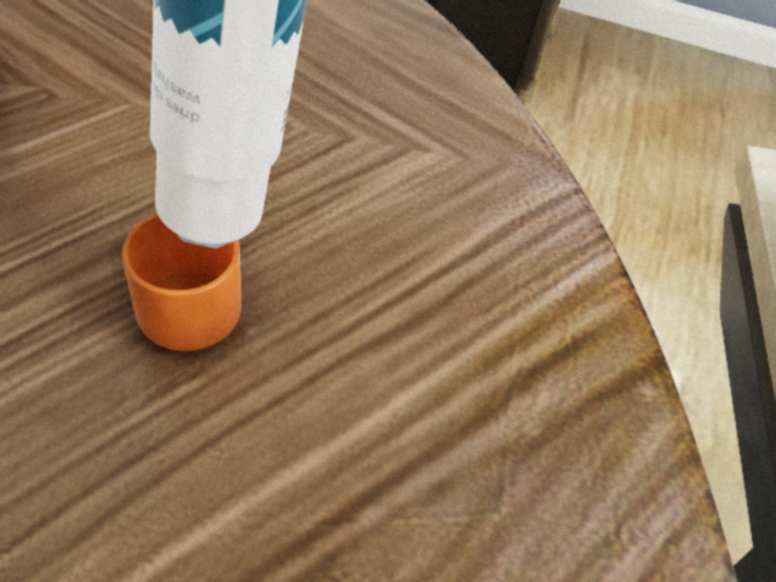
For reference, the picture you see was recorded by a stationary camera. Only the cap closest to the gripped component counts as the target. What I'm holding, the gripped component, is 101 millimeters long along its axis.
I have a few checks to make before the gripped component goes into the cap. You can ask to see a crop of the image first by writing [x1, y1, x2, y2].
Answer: [50, 0, 430, 380]
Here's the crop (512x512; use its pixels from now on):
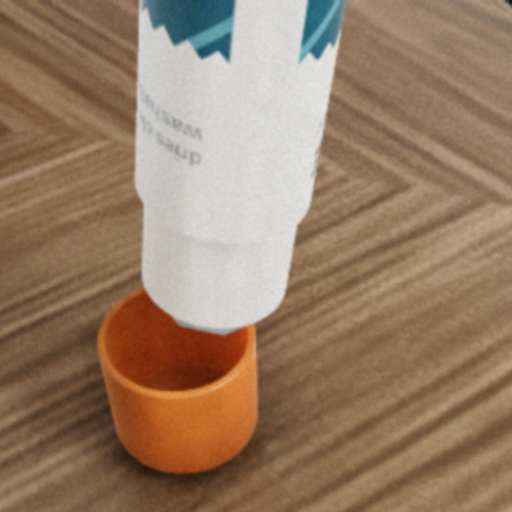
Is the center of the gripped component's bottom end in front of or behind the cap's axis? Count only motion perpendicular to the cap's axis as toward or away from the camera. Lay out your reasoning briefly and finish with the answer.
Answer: Leading end at (213, 293), cap at (177, 336)
Gap along the axis ≈ 7.7 mm
Pushed straight in, it lands at (216, 324)
Its miss has a component of 8.6 px away from the viewer
Scale that way ≈ 4.41 px/mm
Offset = 8.6 / 4.41 = 2.0 mm
Final answer: Behind
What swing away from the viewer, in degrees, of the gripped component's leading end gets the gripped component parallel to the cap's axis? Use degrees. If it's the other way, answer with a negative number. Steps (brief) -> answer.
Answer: If it were straight, the gripped component would be seen about 43° from end-on
It's seen about 45° from end-on
Its rear end leans 45 - 43 = 2° away from the viewer, so its leading end points toward the viewer
Final answer: 2
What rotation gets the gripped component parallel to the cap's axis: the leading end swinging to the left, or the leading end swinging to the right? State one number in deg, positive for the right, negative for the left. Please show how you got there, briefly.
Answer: Leading end at (213, 293)
50 mm back along its center line: (240, 29)
If it were straight, that would be at (192, 34)
The difference has a component of 49.5 px to the right
At about 7.64 px/mm, that's 49.5 / 7.64 = 6.5 mm
Its rear end leans asin(6.5 / 50) = 7° that way, so its leading end points to the left
Final answer: 7
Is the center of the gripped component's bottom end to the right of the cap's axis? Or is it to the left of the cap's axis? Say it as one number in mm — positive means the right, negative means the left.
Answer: 6.7
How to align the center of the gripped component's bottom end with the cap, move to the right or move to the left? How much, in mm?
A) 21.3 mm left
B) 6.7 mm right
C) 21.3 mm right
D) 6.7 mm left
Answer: D
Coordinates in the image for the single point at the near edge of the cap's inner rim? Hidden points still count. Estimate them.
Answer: (182, 391)
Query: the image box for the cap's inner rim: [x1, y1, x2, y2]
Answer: [104, 285, 248, 391]
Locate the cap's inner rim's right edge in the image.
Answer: (248, 330)
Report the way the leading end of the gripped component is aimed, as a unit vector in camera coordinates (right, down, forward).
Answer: [-0.23, 0.64, 0.73]
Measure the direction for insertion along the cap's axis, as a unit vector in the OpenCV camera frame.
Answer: [-0.11, 0.61, 0.78]
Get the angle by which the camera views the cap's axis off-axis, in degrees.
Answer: 41
